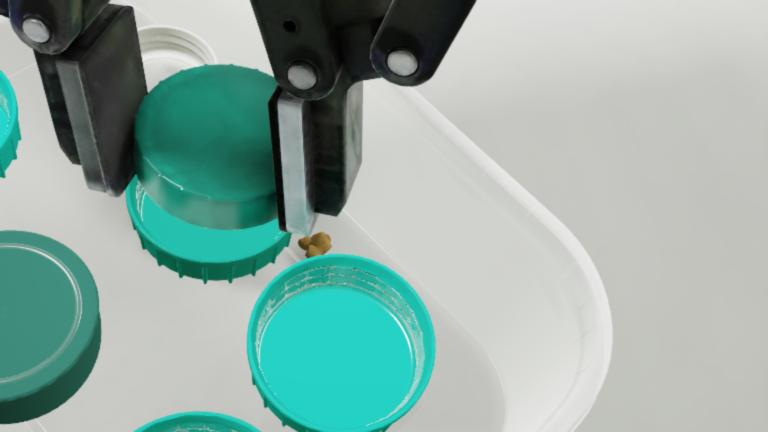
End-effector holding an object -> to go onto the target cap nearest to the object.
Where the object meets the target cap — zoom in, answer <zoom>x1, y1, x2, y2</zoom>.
<zoom>30, 0, 400, 370</zoom>
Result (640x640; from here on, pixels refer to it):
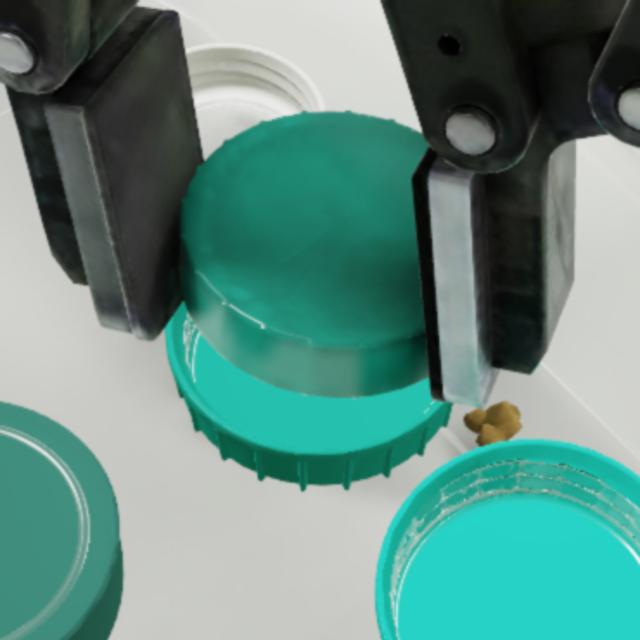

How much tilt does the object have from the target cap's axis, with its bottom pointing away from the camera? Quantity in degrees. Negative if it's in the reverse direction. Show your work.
Bottom at [338, 272]
10 mm back along its center line: [342, 222]
If it were straight, that would be at [340, 227]
The difference has a component of 5.0 px away from the camera
At about 6.24 px/mm, that's 5.0 / 6.24 = 0.8 mm
Its back end leans asin(0.8 / 10) = 5° that way, so its bottom points toward the camera
=> -5

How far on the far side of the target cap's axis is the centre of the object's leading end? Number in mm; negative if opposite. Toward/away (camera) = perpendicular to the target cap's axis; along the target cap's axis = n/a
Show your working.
Bottom at [338, 272], target cap at [323, 323]
Gap along the axis ≈ 3.4 mm
Pushed straight on, it lands at [338, 286]
Its miss has a component of 37.2 px away from the camera
Scale that way ≈ 6.16 px/mm
Offset = 37.2 / 6.16 = 6.0 mm
=> 6.0

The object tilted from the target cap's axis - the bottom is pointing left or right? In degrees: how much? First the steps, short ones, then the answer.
Bottom at [338, 272]
10 mm back along its center line: [342, 222]
If it were straight, that would be at [340, 227]
The difference has a component of 1.9 px right
At about 7.87 px/mm, that's 1.9 / 7.87 = 0.2 mm
Its back end leans asin(0.2 / 10) = 1° that way, so its bottom points left
=> 1 degree left

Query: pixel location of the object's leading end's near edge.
[335, 399]

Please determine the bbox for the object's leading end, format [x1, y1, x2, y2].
[179, 158, 490, 399]

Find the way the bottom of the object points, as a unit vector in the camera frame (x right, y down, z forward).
[-0.19, 0.59, 0.79]

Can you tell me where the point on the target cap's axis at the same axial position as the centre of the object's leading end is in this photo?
[323, 309]
